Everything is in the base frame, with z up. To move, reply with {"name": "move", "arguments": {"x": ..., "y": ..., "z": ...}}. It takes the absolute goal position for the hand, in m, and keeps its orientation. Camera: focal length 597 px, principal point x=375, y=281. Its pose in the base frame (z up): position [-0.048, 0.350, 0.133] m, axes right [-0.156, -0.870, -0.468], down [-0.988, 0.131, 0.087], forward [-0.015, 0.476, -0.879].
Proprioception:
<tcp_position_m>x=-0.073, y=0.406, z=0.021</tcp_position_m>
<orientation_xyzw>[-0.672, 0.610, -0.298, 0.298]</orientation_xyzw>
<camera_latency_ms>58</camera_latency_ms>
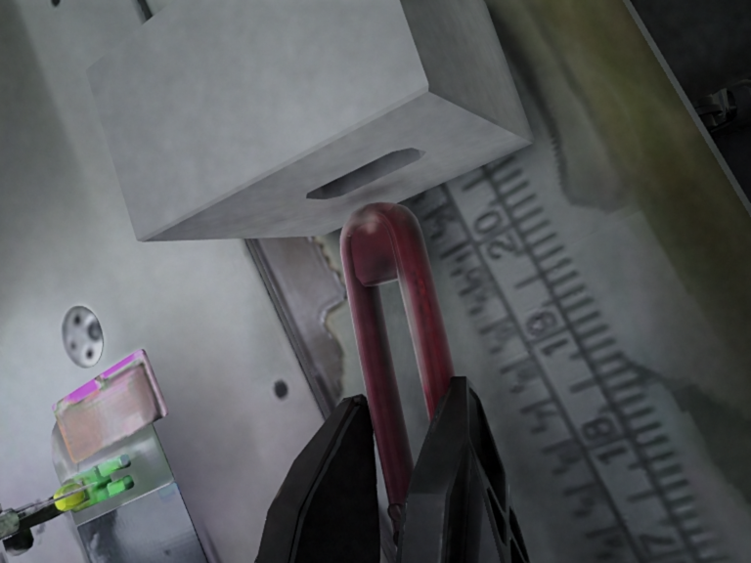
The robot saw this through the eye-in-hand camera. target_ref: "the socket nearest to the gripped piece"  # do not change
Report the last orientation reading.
[-0.672, 0.610, -0.298, 0.298]

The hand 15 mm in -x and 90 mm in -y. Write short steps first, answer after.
Now at x=-0.073, y=0.406, z=0.021
Move by x=-0.015, y=-0.090, z=0.000
x: -0.073 - 0.015 = -0.088
y: 0.406 - 0.090 = 0.316
z: 0.021 + 0.000 = 0.021
Final answer: {"name": "move", "arguments": {"x": -0.088, "y": 0.316, "z": 0.021}}

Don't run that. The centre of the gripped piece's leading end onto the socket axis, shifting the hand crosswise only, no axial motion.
{"name": "move", "arguments": {"x": -0.072, "y": 0.399, "z": 0.036}}
